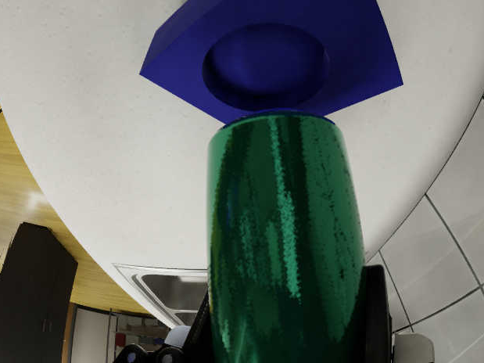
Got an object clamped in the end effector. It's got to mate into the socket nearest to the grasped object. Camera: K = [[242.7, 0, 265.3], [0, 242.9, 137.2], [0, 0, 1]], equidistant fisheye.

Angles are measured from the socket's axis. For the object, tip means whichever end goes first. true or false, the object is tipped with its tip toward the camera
true
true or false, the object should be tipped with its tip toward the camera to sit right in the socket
false
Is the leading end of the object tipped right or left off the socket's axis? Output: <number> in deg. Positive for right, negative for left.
-1
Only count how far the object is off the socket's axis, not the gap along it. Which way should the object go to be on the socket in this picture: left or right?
left
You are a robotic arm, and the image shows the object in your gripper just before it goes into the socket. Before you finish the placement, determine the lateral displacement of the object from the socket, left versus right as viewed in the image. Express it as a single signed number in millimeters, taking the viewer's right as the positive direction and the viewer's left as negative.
+1.6 mm
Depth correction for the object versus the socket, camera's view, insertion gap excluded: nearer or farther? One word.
nearer
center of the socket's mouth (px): (266, 75)
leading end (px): (274, 137)
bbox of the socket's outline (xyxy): [202, 23, 329, 112]
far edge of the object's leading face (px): (276, 158)
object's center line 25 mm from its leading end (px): (280, 194)
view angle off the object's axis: 63°
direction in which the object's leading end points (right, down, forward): [-0.07, -0.89, 0.45]
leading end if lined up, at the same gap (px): (270, 124)
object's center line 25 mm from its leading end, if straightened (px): (279, 193)
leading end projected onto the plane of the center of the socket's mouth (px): (270, 90)
